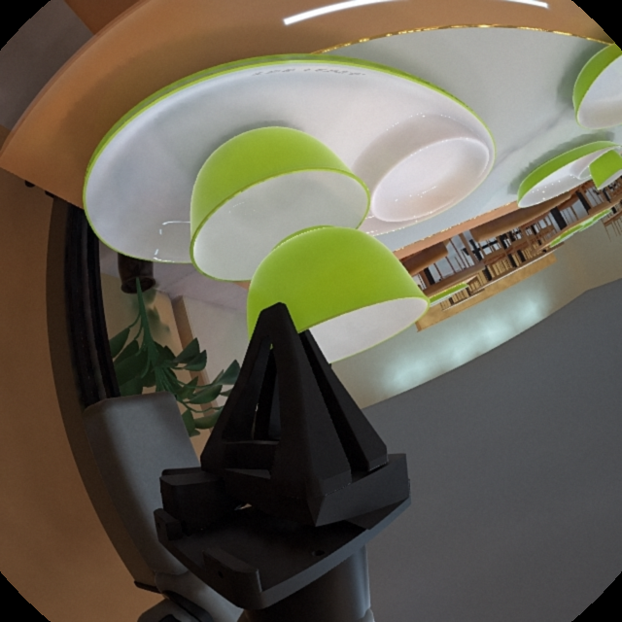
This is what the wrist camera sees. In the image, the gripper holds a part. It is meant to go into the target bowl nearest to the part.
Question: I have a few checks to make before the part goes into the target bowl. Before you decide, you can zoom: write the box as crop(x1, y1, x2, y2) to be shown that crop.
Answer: crop(80, 130, 440, 490)
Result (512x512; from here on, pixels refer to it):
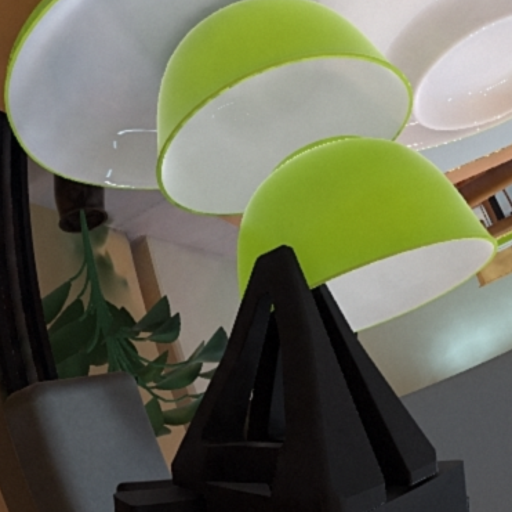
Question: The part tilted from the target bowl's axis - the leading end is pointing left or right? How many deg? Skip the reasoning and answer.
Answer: right, 2 degrees
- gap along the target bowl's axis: 0.005 m
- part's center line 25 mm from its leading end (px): (343, 221)
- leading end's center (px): (325, 177)
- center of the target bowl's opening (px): (291, 151)
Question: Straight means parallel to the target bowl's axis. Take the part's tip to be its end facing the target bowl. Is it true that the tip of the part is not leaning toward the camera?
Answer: Yes
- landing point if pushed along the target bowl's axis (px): (321, 167)
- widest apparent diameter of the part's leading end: 126 px
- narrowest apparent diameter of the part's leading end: 65 px
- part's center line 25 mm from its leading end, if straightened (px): (345, 223)
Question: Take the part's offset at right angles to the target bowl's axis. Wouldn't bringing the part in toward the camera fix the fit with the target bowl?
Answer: Yes
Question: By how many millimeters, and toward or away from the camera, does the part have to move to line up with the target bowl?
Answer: 28 mm toward the camera.
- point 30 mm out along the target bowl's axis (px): (316, 213)
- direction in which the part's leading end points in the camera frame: [-0.32, -0.88, 0.34]
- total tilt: 8 degrees
